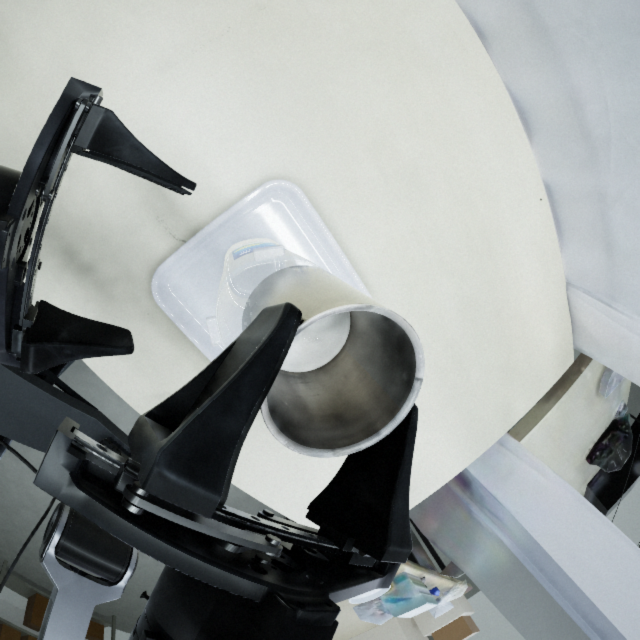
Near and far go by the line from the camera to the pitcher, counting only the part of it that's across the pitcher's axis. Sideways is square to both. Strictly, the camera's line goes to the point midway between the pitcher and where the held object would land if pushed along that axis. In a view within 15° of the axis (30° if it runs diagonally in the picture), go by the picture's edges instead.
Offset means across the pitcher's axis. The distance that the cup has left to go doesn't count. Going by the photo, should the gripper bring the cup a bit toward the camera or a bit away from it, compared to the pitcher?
A bit toward the camera, 5 mm.
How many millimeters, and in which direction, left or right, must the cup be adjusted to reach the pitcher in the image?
9 mm, left
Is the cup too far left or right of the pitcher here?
right
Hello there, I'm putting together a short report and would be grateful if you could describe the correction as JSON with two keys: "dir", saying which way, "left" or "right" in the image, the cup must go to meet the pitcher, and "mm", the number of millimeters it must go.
{"dir": "left", "mm": 9}
